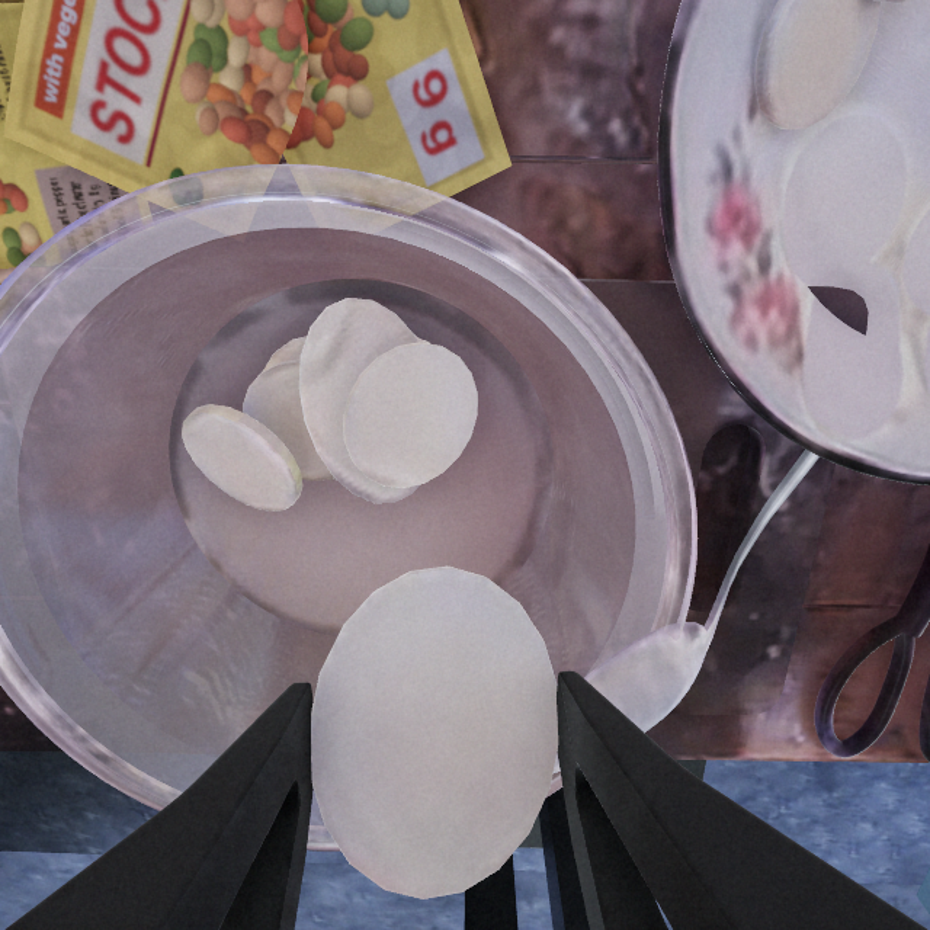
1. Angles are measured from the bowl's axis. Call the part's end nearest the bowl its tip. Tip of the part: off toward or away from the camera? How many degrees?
Away, 27°
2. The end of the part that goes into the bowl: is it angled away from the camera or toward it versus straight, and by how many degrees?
Away from the camera, 27°
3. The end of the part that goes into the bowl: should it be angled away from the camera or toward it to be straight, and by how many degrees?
Toward the camera, 27°
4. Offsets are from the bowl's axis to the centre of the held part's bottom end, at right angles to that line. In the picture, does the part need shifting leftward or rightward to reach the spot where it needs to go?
It needs shifting leftward.
